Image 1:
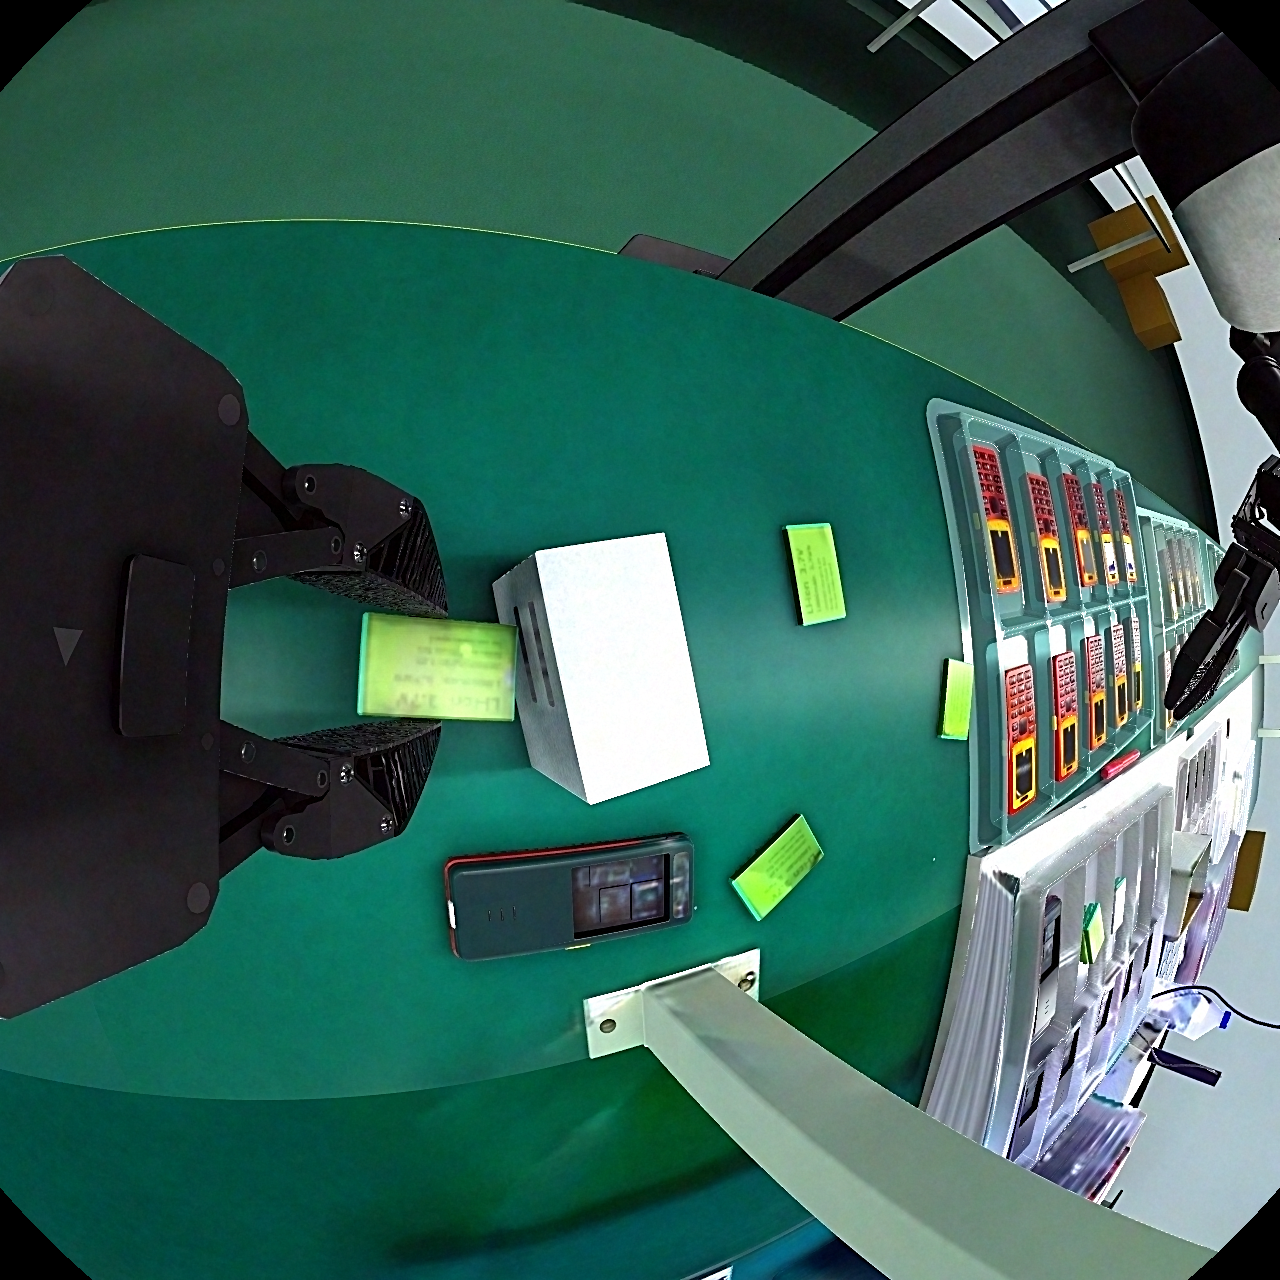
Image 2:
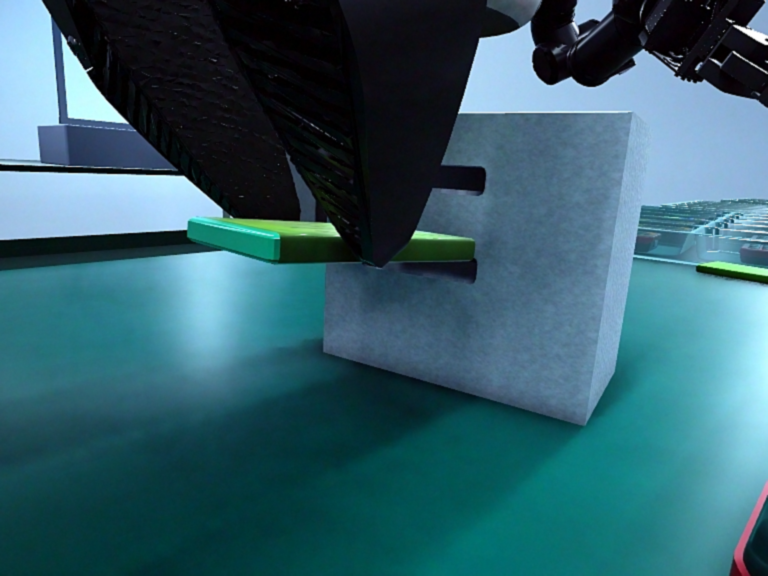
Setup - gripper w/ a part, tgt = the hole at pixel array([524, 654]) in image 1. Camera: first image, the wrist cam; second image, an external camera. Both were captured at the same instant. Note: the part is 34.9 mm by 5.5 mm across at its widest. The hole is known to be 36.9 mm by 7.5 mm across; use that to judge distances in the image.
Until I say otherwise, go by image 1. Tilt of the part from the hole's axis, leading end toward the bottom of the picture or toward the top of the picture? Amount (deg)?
down, 15 deg
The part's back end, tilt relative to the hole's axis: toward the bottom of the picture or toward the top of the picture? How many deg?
up, 15 deg
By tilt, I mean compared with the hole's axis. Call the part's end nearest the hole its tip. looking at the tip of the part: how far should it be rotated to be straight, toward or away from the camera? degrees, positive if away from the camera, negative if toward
-5°
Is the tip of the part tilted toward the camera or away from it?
away
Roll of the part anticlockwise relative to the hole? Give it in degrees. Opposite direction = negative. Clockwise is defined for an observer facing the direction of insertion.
+1
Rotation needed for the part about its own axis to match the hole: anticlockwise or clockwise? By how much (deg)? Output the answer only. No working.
clockwise, 1 deg
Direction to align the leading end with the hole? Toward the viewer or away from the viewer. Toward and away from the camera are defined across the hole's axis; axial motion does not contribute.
away
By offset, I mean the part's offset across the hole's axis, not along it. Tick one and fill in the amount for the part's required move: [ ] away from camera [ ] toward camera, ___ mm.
Away from camera, 6.7 mm
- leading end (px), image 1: (514, 673)
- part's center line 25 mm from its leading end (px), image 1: (447, 669)
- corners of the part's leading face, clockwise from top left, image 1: (515, 626), (519, 625), (514, 722), (510, 721)
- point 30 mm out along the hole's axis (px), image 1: (447, 671)
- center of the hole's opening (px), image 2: (415, 262)
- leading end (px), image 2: (423, 241)
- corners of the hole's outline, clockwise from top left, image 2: (361, 241), (478, 257), (475, 285), (360, 265)
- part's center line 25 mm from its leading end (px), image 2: (349, 240)
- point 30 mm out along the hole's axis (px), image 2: (354, 277)
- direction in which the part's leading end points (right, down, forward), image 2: [0.73, -0.05, 0.68]
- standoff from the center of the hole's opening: 6.8 mm
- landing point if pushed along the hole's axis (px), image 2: (435, 239)
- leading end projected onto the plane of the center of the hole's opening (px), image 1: (532, 669)
